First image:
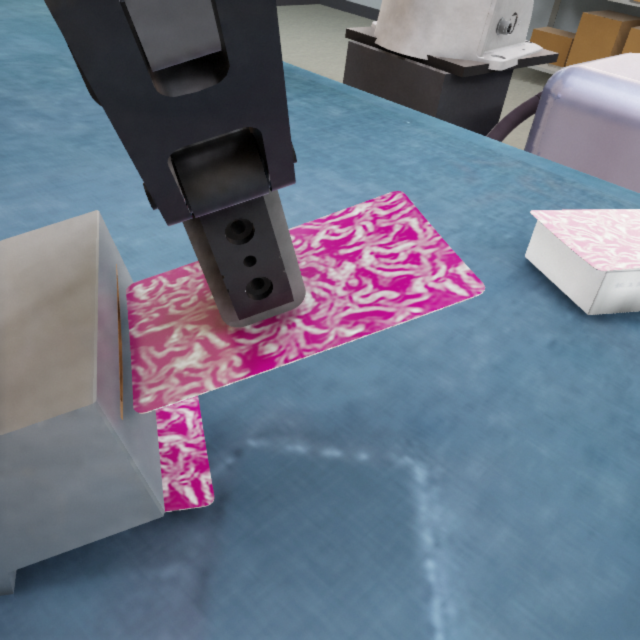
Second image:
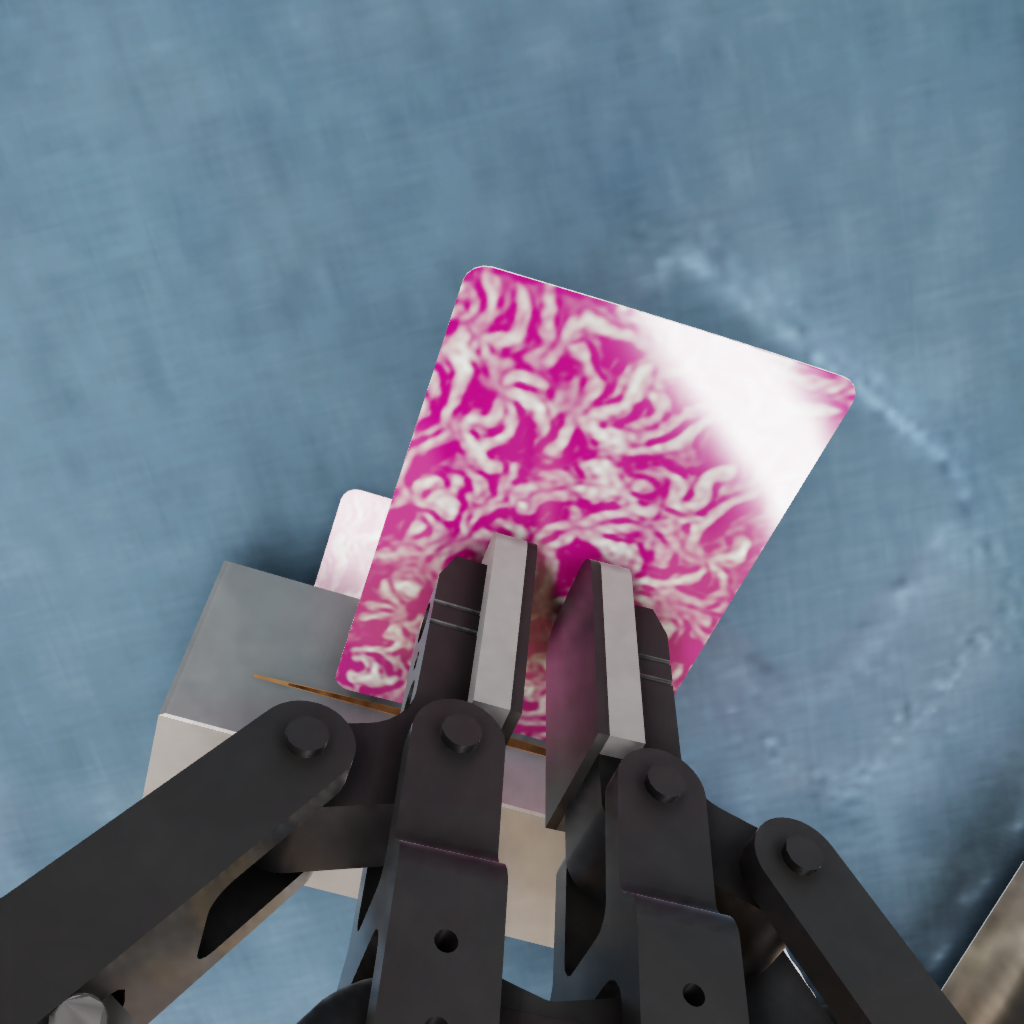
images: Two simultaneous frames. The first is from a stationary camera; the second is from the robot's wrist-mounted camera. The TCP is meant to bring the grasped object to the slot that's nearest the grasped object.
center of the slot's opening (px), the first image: (119, 331)
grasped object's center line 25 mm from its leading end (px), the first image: (220, 311)
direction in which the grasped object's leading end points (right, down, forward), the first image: [-0.94, 0.34, -0.08]
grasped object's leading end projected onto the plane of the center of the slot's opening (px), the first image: (120, 346)
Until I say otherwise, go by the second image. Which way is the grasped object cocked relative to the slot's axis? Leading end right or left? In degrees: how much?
0°
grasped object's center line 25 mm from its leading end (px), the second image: (527, 633)
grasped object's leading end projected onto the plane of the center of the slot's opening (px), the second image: (480, 733)
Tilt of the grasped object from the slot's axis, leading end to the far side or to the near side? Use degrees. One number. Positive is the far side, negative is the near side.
1
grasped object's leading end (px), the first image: (129, 343)
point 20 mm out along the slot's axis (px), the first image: (190, 307)
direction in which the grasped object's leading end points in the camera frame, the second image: [-0.30, 0.73, 0.61]
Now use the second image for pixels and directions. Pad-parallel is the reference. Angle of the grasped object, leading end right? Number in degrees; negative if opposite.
0
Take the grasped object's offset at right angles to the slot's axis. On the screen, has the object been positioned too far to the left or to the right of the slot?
It has been positioned too far to the right.
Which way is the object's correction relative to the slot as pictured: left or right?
Left
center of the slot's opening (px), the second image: (443, 723)
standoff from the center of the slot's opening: 2.6 mm
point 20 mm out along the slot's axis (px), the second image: (475, 651)
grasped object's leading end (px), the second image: (484, 725)
